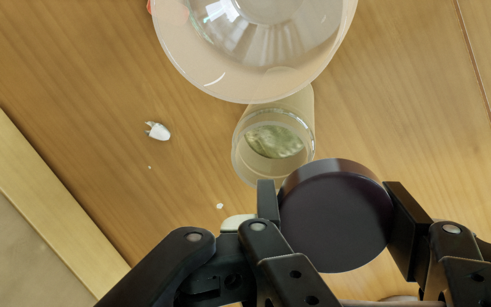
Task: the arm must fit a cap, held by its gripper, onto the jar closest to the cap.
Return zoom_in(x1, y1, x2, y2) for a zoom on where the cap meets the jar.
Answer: zoom_in(190, 17, 480, 307)
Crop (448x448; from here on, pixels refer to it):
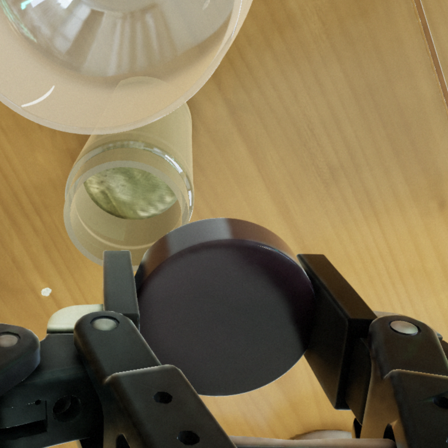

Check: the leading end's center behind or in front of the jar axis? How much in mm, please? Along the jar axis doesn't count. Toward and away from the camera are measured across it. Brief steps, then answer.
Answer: Leading end at [215, 296], jar at [125, 218]
Gap along the axis ≈ 35.9 mm
Pushed straight on, it lands at [210, 227]
Its miss has a component of 5.1 px away from the viewer
Scale that way ≈ 2.9 px/mm
Offset = 5.1 / 2.9 = 1.8 mm
So: behind, 1.8 mm

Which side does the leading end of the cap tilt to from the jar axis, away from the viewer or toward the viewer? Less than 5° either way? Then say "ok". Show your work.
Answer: Leading end at [215, 296]
10 mm back along its center line: [222, 319]
If it were straight, that would be at [216, 320]
The difference has a component of 1.9 px toward the viewer
At about 3.41 px/mm, that's 1.9 / 3.41 = 0.6 mm
Its back end leans asin(0.6 / 10) = 3° that way, so its leading end points away from the viewer
So: ok

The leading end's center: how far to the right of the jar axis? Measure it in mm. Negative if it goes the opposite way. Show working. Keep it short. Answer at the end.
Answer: Leading end at [215, 296], jar at [125, 218]
Gap along the axis ≈ 35.9 mm
Pushed straight on, it lands at [210, 227]
Its miss has a component of 84.8 px to the right
Scale that way ≈ 3.32 px/mm
Offset = 84.8 / 3.32 = 25.5 mm
So: 25.5

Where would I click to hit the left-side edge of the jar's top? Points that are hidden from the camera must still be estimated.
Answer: [63, 215]

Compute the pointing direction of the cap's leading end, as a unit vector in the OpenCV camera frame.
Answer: [0.02, -0.41, 0.91]
